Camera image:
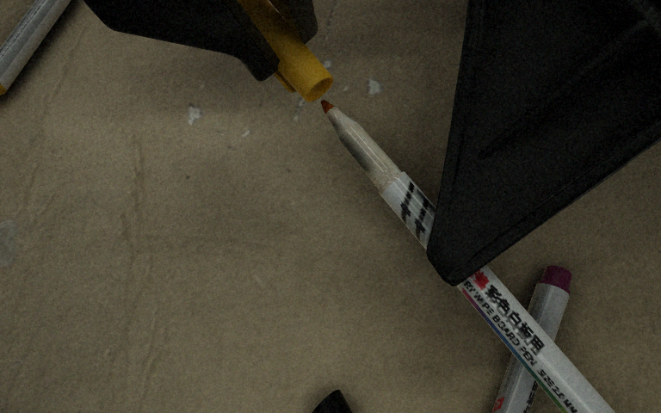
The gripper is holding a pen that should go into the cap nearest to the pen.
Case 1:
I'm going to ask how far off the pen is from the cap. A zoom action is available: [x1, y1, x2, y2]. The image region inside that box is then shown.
[280, 70, 390, 180]
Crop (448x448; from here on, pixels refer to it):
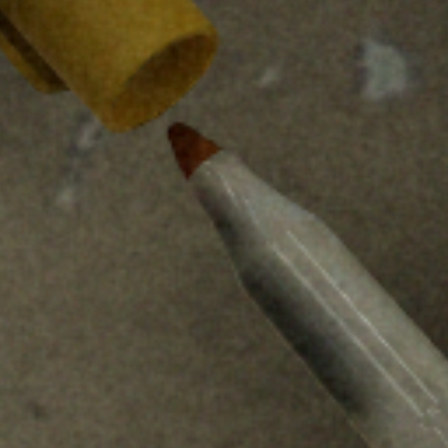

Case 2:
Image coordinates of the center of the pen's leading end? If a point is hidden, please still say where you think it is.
(172, 125)

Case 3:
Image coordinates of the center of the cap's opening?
(163, 81)

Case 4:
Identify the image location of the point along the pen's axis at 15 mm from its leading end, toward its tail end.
(296, 270)

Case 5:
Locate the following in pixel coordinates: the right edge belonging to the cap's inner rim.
(211, 38)

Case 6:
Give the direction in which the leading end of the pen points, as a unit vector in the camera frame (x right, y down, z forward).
[-0.62, -0.75, 0.22]

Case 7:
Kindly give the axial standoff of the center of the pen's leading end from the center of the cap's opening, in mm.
1

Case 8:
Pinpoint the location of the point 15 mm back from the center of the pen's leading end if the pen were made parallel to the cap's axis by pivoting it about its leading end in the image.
(296, 270)

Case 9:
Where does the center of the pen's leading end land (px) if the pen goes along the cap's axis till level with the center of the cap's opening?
(165, 118)

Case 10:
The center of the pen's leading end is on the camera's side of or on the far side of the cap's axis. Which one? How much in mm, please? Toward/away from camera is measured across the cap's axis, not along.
6 mm to the far side

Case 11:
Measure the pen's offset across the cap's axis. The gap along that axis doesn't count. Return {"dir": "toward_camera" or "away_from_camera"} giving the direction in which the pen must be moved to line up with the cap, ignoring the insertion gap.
{"dir": "toward_camera"}

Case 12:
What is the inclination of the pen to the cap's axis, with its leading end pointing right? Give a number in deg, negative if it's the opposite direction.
0

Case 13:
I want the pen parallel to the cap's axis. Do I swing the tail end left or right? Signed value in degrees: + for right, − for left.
0
